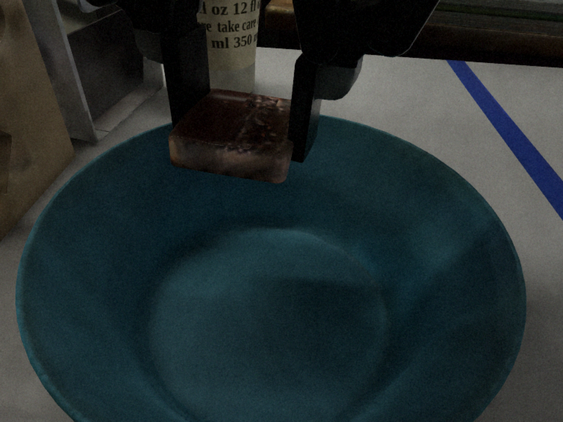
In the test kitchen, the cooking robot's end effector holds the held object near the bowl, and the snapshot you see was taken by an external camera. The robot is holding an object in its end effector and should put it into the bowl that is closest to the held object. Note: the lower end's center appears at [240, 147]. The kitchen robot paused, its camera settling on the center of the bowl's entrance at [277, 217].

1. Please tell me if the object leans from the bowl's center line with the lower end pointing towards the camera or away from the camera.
towards
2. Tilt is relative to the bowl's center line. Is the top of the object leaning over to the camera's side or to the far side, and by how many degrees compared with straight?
To the far side, 4 degrees.
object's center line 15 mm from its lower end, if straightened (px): [239, 114]
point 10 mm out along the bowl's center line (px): [279, 197]
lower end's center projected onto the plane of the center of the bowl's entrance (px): [240, 173]
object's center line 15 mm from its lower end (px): [240, 113]
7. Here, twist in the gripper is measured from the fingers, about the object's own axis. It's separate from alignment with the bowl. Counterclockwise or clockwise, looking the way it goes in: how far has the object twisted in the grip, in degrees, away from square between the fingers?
counterclockwise, 9 degrees
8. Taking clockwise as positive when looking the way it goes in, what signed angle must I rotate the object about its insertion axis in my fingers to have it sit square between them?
9°
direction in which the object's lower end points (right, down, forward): [-0.08, 0.79, 0.61]
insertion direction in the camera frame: [-0.05, 0.75, 0.66]
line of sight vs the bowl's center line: 48°
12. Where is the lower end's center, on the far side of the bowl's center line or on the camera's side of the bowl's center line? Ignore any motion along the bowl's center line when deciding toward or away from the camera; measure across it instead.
far side
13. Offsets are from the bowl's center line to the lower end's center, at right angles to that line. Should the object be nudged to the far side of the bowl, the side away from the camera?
No
